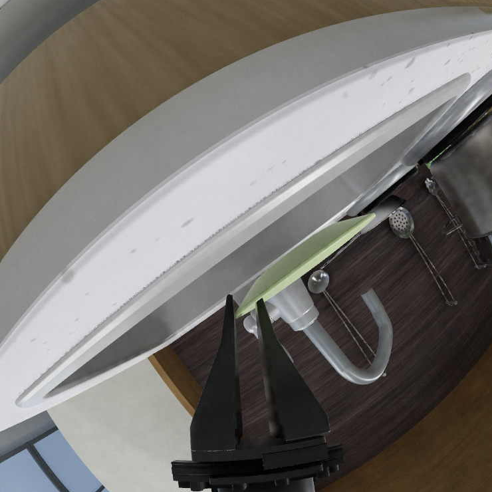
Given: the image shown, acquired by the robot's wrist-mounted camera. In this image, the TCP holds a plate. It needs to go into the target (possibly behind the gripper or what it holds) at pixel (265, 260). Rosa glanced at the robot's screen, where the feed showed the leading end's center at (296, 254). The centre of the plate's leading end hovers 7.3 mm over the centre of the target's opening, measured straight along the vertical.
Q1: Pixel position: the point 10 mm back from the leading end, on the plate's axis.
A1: (306, 268)

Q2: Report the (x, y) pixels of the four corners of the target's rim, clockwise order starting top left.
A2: (34, 404), (464, 90), (362, 197), (166, 341)

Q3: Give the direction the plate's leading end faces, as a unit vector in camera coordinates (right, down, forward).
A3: [-0.57, -0.80, 0.20]

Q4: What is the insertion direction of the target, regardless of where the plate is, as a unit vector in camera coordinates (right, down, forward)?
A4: [-0.59, -0.80, 0.13]

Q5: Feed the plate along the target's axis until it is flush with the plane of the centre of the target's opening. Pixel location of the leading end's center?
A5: (288, 244)

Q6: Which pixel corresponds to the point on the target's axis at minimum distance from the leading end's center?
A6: (273, 271)

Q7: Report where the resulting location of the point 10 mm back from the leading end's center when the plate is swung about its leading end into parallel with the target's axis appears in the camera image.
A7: (306, 268)

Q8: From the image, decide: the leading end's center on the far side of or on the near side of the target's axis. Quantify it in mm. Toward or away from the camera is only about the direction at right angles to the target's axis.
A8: Can't tell exactly from this view: probably between 4.0 mm to the far side and 27.0 mm to the far side. I'd look again from closer, or from another side.

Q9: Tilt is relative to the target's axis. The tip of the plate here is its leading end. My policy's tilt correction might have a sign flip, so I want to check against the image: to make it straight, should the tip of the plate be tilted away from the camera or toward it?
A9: The tip should be tilted toward the camera.

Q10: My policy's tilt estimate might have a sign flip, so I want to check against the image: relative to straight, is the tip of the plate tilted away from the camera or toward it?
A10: The tip is tilted away from the camera.

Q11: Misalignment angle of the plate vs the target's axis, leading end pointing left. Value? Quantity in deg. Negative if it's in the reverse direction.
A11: -1

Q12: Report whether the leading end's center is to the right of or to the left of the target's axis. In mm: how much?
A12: 15.8 mm right

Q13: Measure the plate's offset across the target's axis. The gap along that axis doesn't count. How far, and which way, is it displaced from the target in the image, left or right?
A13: 15.8 mm right
